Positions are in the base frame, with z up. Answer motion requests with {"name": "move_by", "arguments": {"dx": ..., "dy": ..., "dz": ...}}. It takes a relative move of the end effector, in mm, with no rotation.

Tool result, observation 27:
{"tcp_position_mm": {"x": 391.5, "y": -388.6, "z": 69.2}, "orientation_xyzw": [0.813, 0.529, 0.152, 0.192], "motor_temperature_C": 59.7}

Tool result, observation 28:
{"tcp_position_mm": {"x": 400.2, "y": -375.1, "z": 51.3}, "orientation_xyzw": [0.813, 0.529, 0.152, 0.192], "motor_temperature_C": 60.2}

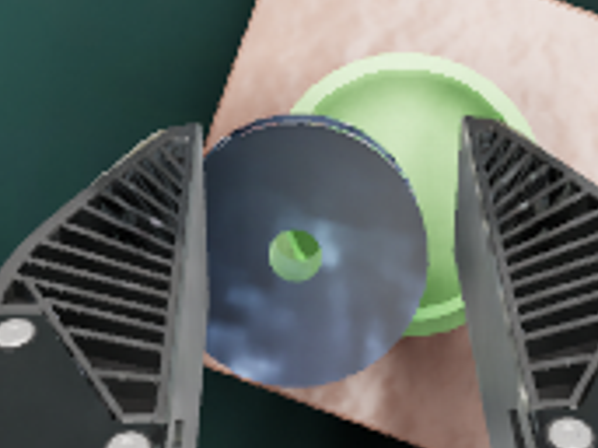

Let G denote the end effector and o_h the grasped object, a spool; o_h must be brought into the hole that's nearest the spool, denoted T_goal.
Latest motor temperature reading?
60.2 C
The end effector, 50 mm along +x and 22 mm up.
{"name": "move_by", "arguments": {"dx": 50.0, "dy": 0.0, "dz": 22.0}}
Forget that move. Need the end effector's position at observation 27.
{"x": 391.5, "y": -388.6, "z": 69.2}
